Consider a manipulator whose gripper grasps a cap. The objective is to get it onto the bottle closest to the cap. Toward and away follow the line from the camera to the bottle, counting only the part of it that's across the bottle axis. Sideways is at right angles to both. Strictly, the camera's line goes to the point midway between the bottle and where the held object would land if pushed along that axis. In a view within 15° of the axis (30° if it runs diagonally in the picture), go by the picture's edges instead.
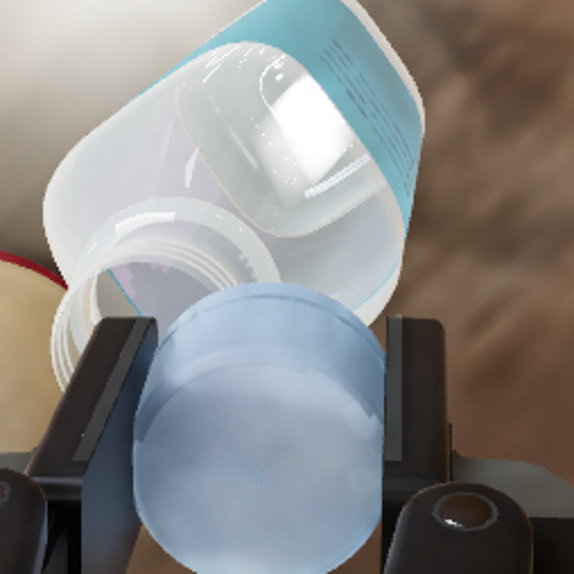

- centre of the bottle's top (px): x=146, y=352
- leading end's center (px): x=270, y=395
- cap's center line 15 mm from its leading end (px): x=258, y=471
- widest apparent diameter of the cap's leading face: 249 px
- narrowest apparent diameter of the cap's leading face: 226 px
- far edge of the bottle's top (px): x=103, y=439

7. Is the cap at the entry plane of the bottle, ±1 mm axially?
no
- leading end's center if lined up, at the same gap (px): x=124, y=387
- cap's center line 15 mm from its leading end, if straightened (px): x=248, y=454
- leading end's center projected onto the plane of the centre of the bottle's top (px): x=283, y=359

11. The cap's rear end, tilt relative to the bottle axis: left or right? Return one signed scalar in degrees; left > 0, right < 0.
-7

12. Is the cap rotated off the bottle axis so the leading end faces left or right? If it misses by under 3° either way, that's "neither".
left

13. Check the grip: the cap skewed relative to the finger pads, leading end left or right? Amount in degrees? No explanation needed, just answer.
left, 1°

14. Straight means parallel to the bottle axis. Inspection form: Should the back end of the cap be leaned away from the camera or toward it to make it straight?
The back end should be leaned 5° toward the camera.
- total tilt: 8°
